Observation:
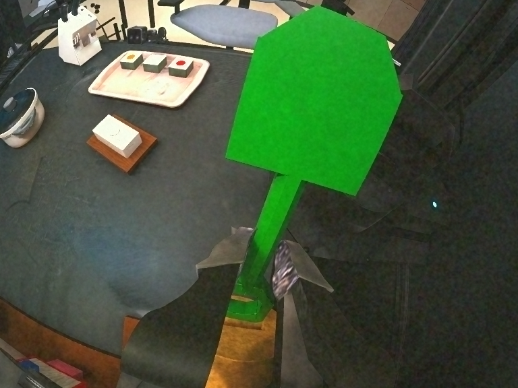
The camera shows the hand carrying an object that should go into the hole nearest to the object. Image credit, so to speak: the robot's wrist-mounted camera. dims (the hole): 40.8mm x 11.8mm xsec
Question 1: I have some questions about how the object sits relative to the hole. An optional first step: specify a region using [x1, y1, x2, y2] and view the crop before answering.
[70, 98, 360, 388]
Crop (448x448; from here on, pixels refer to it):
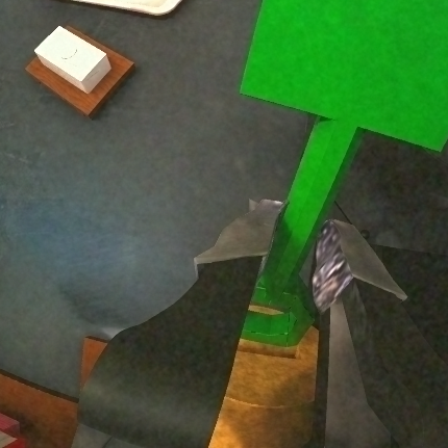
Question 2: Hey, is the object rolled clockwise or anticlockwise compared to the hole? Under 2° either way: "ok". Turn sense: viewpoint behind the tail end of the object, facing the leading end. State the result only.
ok
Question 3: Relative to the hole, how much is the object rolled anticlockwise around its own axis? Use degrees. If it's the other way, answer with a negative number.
-1.1
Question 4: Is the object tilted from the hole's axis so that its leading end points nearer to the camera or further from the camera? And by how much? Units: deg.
Further, 26.2°
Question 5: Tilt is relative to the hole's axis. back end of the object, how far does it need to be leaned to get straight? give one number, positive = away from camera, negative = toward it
+26.2°
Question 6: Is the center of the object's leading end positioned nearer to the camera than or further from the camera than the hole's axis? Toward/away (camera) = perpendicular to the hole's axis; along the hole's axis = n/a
Nearer
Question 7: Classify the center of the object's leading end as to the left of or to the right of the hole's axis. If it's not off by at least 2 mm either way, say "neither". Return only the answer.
Left
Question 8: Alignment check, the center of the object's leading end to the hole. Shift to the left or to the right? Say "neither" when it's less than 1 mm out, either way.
Right
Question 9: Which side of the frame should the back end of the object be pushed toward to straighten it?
Left
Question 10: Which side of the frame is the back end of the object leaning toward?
Right
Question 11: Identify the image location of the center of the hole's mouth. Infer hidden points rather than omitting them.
(259,347)
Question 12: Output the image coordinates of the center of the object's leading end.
(253,330)
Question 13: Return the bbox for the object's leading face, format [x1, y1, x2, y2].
[212, 312, 290, 348]
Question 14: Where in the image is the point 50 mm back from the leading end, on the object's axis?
(281,267)
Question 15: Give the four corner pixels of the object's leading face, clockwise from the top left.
(217,312), (290,328), (289,348), (212,332)
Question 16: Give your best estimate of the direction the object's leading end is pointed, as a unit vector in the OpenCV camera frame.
[-0.27, 0.82, 0.51]
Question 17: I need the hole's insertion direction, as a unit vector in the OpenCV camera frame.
[-0.22, 0.97, 0.08]
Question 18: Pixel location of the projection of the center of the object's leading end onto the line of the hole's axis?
(264,324)
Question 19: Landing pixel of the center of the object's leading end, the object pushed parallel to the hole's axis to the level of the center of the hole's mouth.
(247,354)
